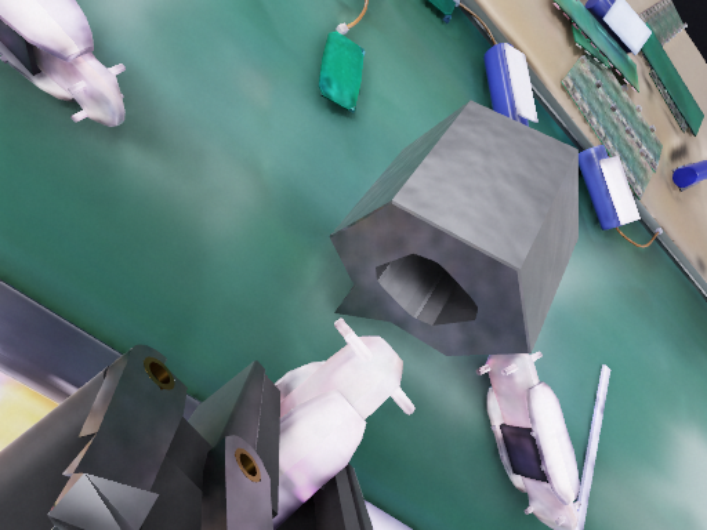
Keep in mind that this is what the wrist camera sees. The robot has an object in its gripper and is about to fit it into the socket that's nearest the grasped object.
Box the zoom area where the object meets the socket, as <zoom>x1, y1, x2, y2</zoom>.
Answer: <zoom>200, 120, 610, 530</zoom>
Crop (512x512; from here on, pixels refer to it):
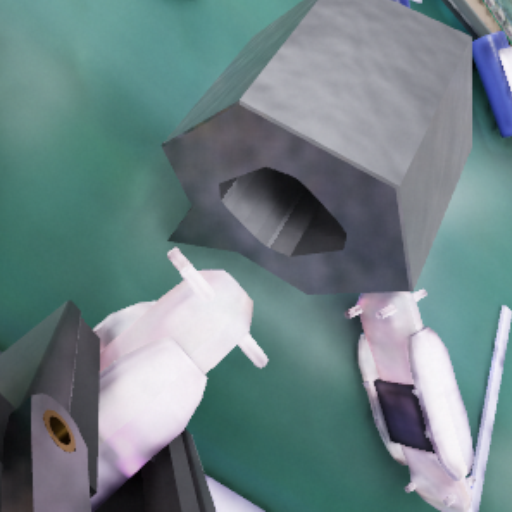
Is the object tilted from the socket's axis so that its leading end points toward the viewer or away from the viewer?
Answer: toward
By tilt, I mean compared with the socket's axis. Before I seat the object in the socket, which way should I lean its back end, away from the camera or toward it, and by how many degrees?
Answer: Toward the camera, by 20 degrees.
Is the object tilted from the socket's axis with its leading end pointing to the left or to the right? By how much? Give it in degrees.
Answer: right, 17°
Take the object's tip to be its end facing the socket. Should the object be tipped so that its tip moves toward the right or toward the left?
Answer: Its tip should move toward the left.
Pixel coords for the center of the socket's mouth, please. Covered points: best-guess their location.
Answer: (278, 215)
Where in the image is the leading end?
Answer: (238, 285)
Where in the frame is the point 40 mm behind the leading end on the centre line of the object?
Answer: (112, 393)
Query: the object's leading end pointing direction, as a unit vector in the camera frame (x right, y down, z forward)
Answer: [0.77, -0.63, 0.11]
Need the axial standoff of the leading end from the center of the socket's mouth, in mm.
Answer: 23.9 mm
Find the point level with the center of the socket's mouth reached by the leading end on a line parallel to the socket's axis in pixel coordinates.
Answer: (280, 216)
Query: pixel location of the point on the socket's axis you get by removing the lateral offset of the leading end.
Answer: (236, 284)
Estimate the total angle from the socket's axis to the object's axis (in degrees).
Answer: 26°
